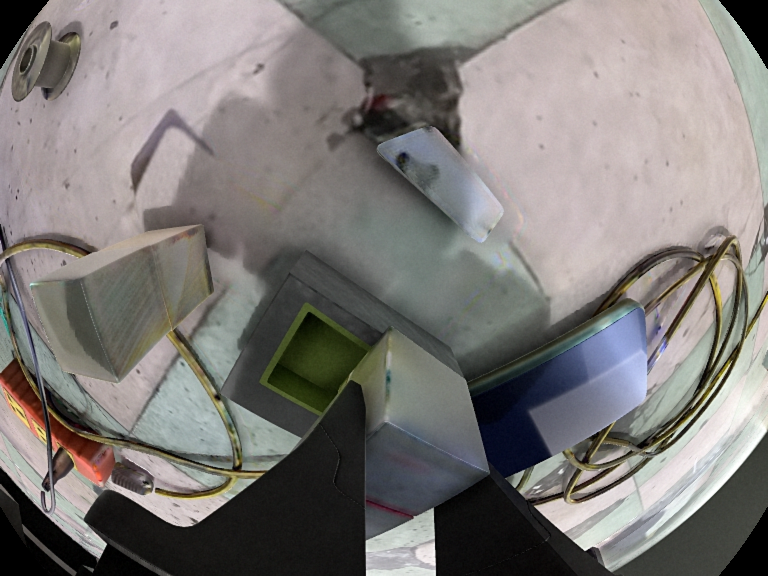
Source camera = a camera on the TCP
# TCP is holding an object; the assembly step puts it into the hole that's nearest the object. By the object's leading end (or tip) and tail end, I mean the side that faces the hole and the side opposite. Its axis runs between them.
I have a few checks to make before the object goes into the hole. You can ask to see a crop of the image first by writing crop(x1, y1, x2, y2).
crop(200, 180, 580, 560)
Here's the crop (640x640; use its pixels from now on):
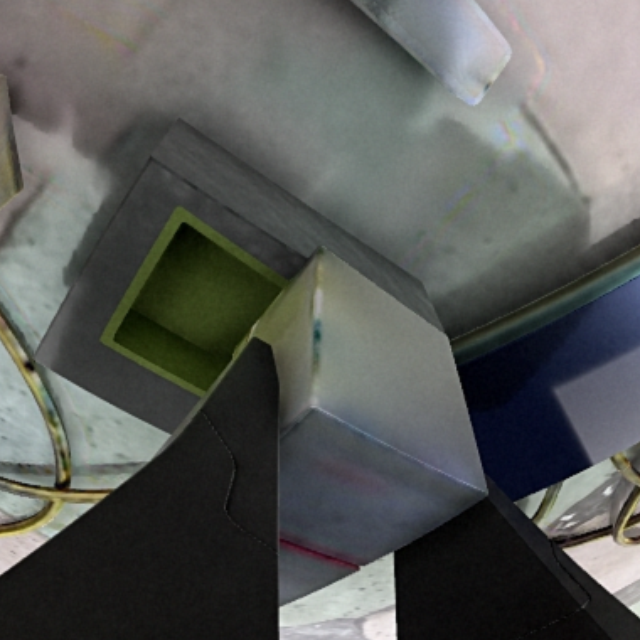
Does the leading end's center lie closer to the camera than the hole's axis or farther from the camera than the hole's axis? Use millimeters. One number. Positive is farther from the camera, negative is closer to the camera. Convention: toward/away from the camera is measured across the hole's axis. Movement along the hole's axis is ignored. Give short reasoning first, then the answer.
Leading end at (341,342), hole at (219,330)
Gap along the axis ≈ 7.4 mm
Pushed straight in, it lands at (338,322)
Its miss has a component of 7.8 px closer to the camera
Scale that way ≈ 3.37 px/mm
Offset = 7.8 / 3.37 = 2.3 mm
So: -2.3
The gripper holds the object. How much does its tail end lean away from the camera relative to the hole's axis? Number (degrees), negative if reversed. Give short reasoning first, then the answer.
Leading end at (341,342)
30 mm back along its center line: (342,449)
If it were straight, that would be at (359,446)
The difference has a component of 2.4 px farther from the camera
At about 3.46 px/mm, that's 2.4 / 3.46 = 0.7 mm
Its tail end leans asin(0.7 / 30) = 1° that way, so its leading end points closer to the camera
So: 1
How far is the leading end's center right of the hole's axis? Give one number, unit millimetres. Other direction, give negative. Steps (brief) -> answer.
Leading end at (341,342), hole at (219,330)
Gap along the axis ≈ 7.4 mm
Pushed straight in, it lands at (338,322)
Its miss has a component of 119.2 px right
Scale that way ≈ 4.31 px/mm
Offset = 119.2 / 4.31 = 27.7 mm
So: 27.7
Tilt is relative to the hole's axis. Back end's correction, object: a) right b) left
a
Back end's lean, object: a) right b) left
b
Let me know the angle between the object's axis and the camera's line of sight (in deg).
41°
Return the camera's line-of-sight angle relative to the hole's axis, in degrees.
39°
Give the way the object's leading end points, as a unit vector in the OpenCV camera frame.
[0.04, -0.38, 0.92]
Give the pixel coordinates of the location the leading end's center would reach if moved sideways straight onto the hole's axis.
(216,350)
